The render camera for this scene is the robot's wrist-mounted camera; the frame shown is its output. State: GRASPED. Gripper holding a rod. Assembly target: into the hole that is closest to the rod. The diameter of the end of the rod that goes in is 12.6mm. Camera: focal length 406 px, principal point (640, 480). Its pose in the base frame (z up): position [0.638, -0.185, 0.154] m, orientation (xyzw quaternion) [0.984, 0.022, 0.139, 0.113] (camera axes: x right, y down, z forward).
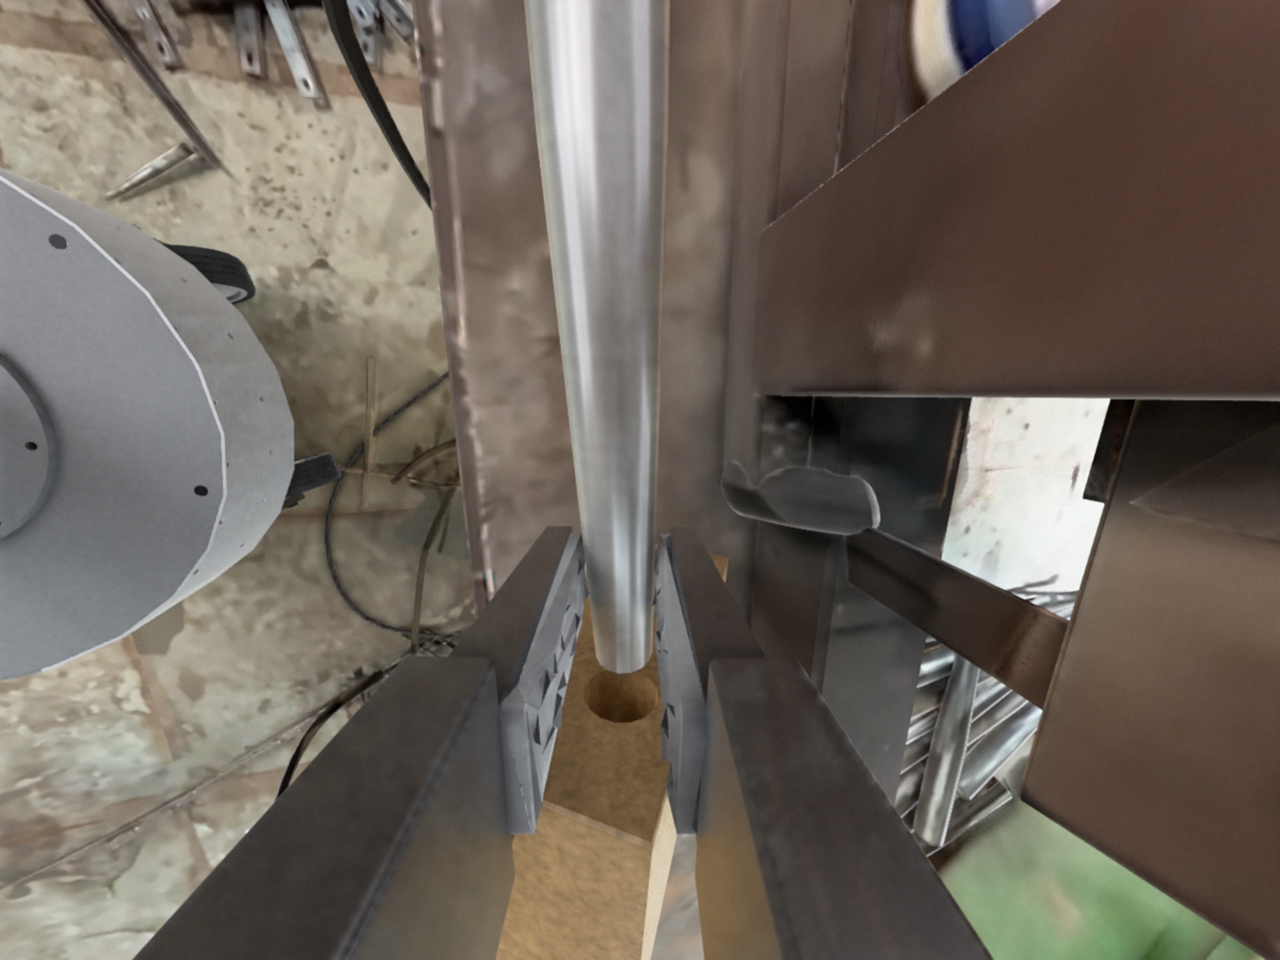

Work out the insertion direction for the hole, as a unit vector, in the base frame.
[0.00, -1.00, 0.00]
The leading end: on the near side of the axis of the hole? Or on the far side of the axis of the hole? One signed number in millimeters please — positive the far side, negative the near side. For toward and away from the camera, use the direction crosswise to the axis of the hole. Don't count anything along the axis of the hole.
-0.5
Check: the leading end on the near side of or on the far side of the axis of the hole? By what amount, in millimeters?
near side, 0.5 mm
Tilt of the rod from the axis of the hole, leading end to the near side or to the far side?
far side
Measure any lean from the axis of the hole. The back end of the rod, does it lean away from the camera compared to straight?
No
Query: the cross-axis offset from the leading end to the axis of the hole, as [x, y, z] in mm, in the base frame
[0.1, 0.0, -0.5]
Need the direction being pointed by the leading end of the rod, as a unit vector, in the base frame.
[0.14, -0.98, -0.16]
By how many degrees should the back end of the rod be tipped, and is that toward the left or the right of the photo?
5°, toward the right.
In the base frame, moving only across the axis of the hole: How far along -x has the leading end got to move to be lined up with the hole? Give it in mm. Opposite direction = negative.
-0.1
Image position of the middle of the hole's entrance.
(621, 693)
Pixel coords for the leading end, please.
(624, 655)
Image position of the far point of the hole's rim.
(623, 667)
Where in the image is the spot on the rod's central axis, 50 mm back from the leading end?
(614, 407)
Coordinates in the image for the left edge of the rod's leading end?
(596, 655)
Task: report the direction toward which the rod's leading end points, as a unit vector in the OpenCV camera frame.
[0.02, 0.92, 0.40]
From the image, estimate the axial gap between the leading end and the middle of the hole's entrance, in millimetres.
9.1 mm
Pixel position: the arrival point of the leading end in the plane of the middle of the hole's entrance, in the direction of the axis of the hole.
(621, 694)
